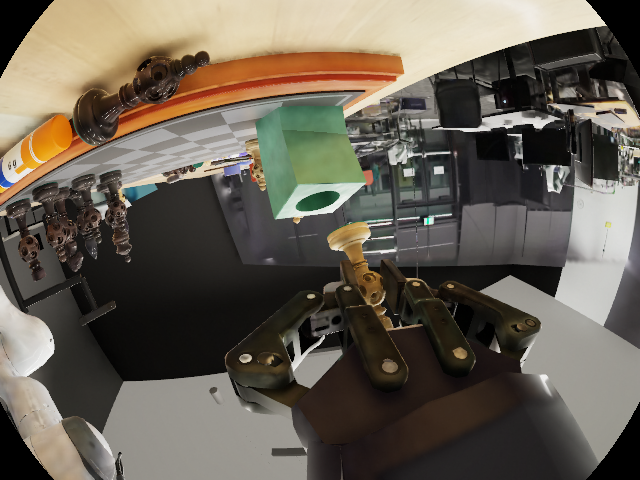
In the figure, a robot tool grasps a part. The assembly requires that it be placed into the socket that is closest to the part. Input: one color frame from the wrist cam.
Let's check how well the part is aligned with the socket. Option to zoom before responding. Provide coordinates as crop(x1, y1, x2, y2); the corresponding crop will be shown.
crop(200, 140, 420, 360)
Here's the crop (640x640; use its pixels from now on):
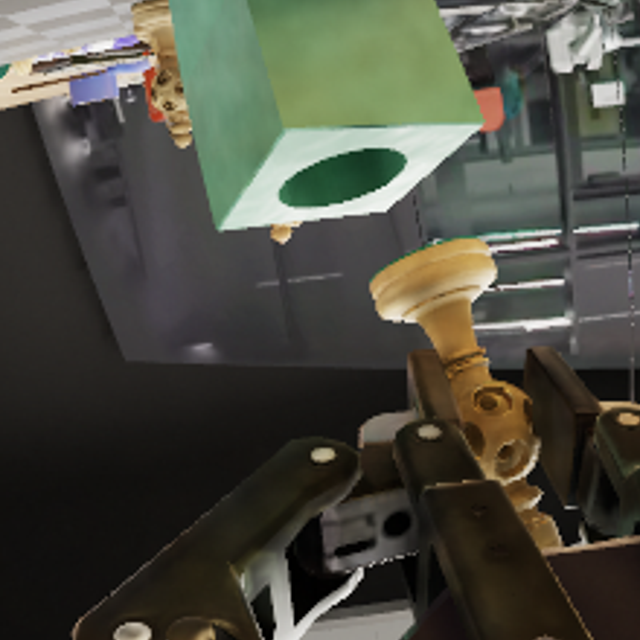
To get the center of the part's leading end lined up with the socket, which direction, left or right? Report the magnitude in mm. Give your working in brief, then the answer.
Leading end at (427, 261), socket at (343, 180)
Gap along the axis ≈ 26.9 mm
Pushed straight in, it lands at (394, 162)
Its miss has a component of 54.1 px right
Scale that way ≈ 3.97 px/mm
Offset = 54.1 / 3.97 = 13.6 mm
Answer: left, 13.6 mm
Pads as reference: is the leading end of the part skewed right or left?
left
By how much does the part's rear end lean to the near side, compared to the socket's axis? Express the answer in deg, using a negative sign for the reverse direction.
+3
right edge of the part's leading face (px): (485, 241)
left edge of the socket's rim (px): (278, 201)
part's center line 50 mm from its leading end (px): (497, 460)
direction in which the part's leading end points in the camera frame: [-0.30, -0.92, 0.26]
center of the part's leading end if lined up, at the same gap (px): (373, 279)
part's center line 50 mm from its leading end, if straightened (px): (490, 461)
